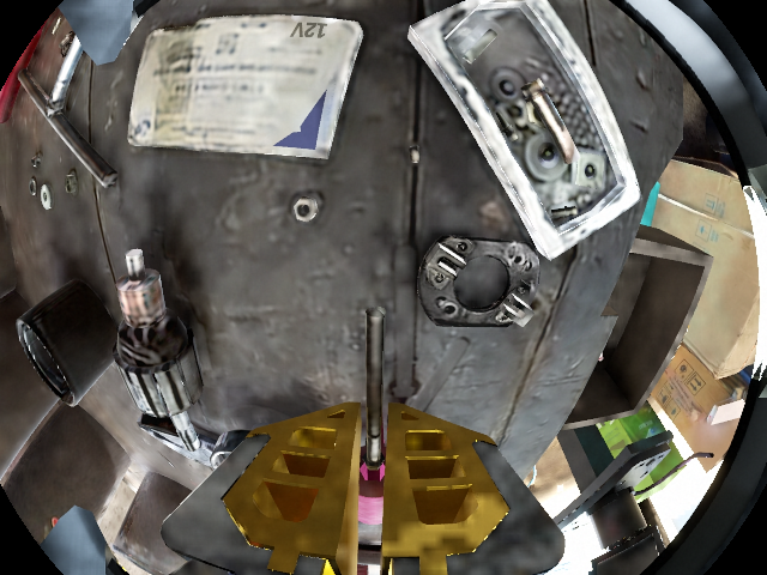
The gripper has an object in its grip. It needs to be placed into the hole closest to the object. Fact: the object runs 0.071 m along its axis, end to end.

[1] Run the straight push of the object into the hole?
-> Yes. It's lined up and straight, so push it straight in.
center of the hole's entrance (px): (373, 469)
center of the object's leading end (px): (373, 463)
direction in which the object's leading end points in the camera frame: [-0.03, 0.89, 0.45]
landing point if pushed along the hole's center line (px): (373, 469)
